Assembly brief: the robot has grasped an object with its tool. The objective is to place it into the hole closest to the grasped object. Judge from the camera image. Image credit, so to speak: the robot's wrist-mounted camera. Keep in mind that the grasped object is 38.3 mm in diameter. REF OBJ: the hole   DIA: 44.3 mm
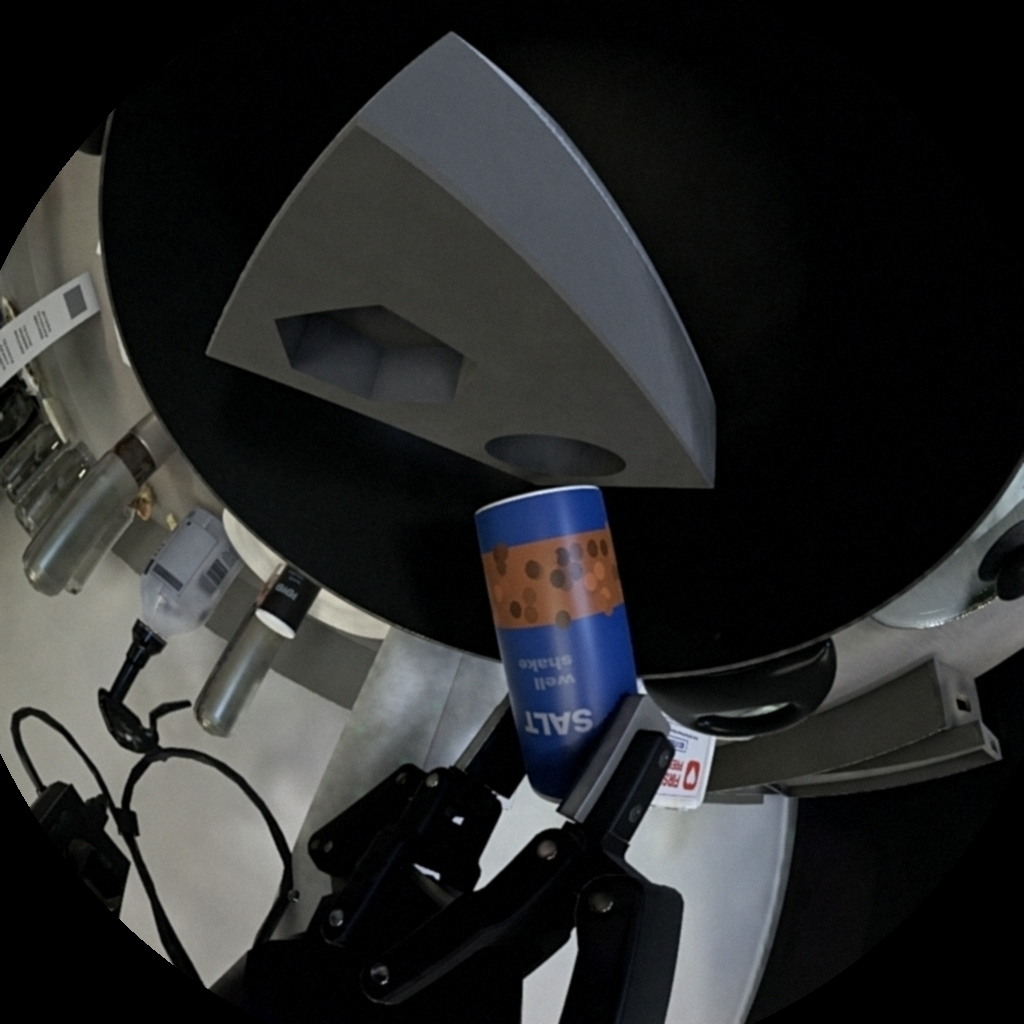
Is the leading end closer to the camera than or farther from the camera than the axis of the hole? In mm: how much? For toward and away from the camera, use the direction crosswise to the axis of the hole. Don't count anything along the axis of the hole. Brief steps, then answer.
Leading end at [537, 501], hole at [554, 458]
Gap along the axis ≈ 14.7 mm
Pushed straight in, it lands at [544, 454]
Its miss has a component of 2.3 px closer to the camera
Scale that way ≈ 0.86 px/mm
Offset = 2.3 / 0.86 = 2.7 mm
Final answer: closer, 2.7 mm
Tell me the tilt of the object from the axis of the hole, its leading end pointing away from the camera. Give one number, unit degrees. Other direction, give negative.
0
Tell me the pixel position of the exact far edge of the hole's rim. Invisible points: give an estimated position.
[551, 474]
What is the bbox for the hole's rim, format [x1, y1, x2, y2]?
[484, 434, 626, 477]
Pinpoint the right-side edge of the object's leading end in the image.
[599, 489]
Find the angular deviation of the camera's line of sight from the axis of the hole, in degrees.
75°
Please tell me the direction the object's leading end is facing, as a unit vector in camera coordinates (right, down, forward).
[-0.19, -0.97, 0.14]
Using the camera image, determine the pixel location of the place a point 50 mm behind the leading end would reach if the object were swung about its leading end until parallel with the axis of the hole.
[511, 666]
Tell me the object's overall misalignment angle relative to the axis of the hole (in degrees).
20°
